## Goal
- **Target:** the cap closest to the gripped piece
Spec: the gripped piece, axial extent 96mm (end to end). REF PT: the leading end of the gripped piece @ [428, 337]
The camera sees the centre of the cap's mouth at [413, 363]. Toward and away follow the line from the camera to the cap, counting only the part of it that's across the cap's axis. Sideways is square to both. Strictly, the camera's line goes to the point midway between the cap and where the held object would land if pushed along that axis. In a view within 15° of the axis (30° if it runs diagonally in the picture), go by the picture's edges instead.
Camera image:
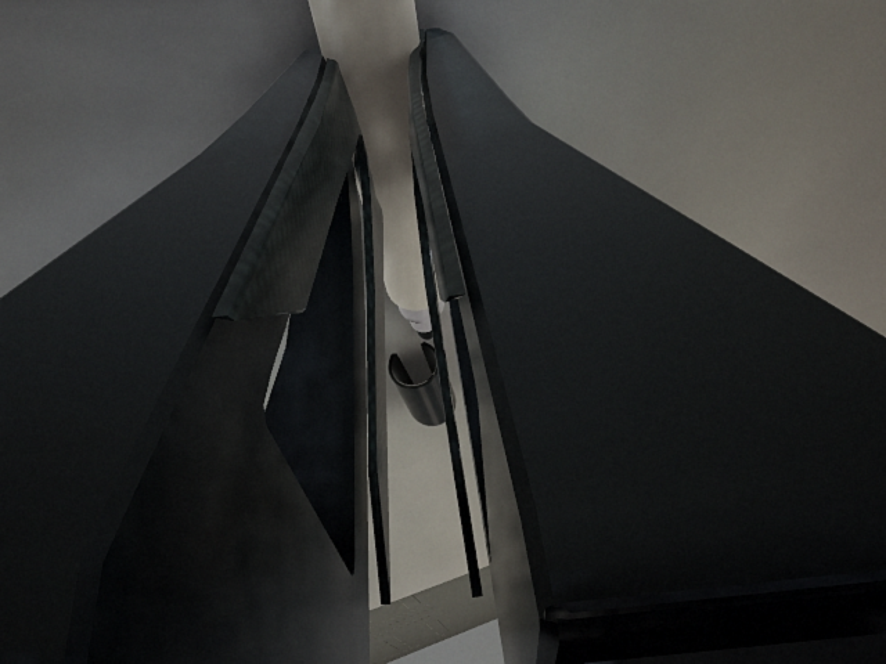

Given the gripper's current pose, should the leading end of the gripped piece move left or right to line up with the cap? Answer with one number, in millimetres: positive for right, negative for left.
-4.6
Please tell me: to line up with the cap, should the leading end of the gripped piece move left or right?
Left
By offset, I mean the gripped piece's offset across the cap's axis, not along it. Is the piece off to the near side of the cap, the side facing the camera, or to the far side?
far
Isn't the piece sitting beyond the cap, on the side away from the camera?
Yes
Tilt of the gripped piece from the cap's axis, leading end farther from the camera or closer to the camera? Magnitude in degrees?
Farther, 2.2°
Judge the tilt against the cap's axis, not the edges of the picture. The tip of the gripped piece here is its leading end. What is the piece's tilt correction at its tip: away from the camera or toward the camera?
The tip needs 2.2° toward the camera.
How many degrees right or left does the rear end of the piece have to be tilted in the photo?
5.1° left.
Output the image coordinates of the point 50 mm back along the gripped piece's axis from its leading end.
[395, 172]
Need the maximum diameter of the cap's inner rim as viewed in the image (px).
46 px
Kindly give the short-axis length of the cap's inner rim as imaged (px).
40 px
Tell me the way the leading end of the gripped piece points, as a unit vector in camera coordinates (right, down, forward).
[0.07, 0.46, 0.88]
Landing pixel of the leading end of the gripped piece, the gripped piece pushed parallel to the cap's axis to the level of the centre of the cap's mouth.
[431, 344]
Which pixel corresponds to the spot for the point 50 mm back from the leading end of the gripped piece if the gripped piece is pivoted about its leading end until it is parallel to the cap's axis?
[361, 174]
